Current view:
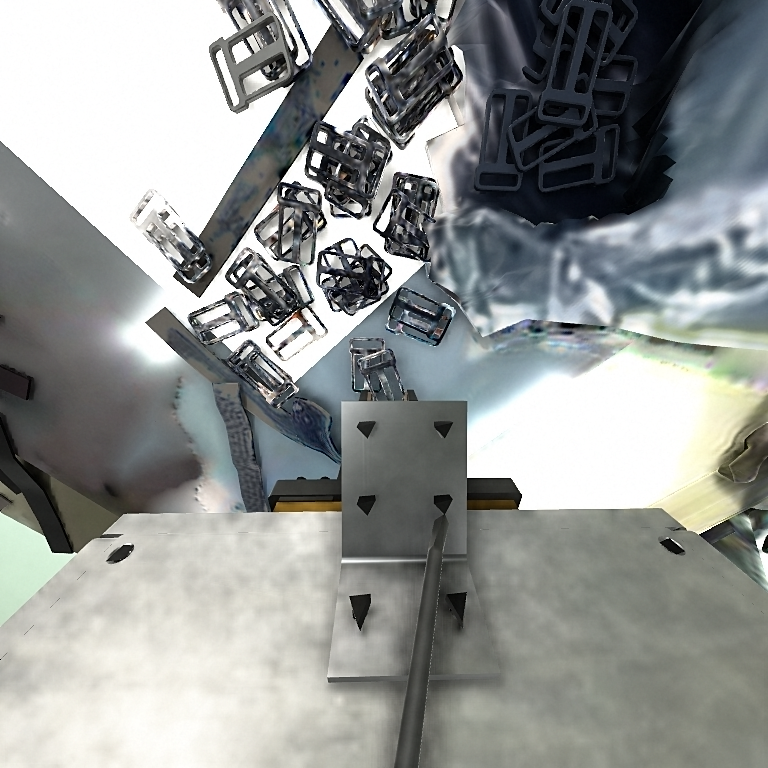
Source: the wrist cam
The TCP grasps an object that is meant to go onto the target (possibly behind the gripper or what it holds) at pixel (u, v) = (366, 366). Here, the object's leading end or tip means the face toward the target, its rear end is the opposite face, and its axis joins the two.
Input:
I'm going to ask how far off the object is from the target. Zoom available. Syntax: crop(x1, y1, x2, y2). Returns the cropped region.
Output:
crop(310, 320, 440, 450)
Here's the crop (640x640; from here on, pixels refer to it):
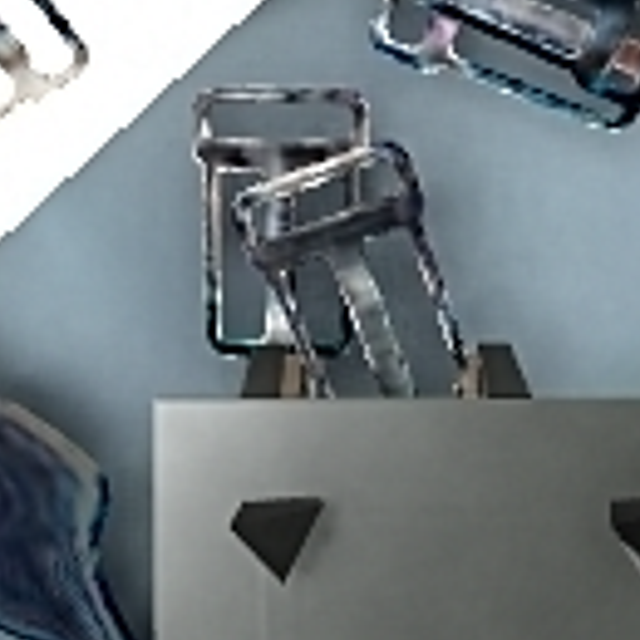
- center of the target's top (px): (280, 230)
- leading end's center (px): (365, 300)
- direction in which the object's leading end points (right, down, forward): [-0.02, -0.36, 0.93]
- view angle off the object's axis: 20 degrees
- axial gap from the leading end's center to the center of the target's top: 10.4 mm
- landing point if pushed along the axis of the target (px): (363, 274)
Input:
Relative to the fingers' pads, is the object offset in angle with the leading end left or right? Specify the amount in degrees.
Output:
Hard to tell from this view: somewhere between 36 degrees left and 23 degrees right. I'd look again from closer, or from another side.
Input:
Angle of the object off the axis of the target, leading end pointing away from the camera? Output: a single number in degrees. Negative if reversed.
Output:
-1
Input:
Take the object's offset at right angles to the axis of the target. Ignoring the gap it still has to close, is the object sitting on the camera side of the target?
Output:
No
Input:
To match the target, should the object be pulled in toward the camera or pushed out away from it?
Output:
Pulled in
